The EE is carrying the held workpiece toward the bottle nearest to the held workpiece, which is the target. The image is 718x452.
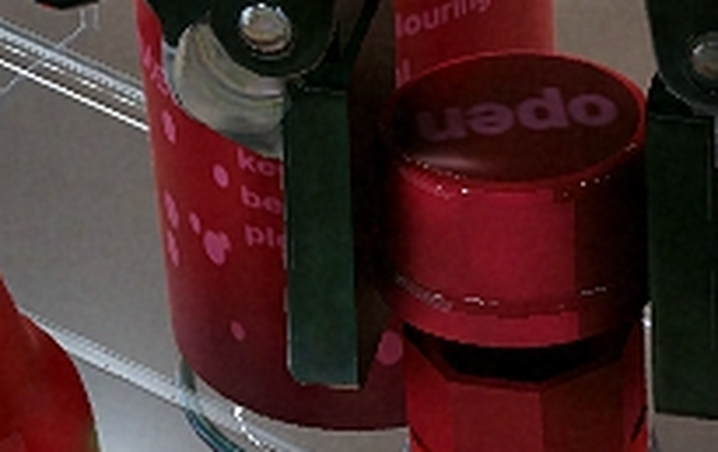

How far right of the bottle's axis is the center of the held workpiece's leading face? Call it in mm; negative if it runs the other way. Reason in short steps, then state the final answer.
Lower end at (519, 267), bottle at (522, 316)
Gap along the axis ≈ 5.7 mm
Pushed straight on, it lands at (522, 311)
Its miss has a component of 0.7 px right
Scale that way ≈ 10.06 px/mm
Offset = 0.7 / 10.06 = 0.1 mm
So: 0.1

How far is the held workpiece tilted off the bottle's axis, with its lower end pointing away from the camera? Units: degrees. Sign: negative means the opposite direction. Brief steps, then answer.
If it were straight, the held workpiece would be seen about 51° from end-on
It's seen about 58° from end-on
Its top leans 58 - 51 = 7° farther from the camera, so its lower end points closer to the camera
So: -7
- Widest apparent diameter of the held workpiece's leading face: 295 px
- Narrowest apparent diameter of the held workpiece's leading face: 157 px
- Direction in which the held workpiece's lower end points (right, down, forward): [0.02, 0.84, 0.53]
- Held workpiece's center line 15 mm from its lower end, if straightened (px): (512, 148)
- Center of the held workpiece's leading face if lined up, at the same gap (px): (519, 271)
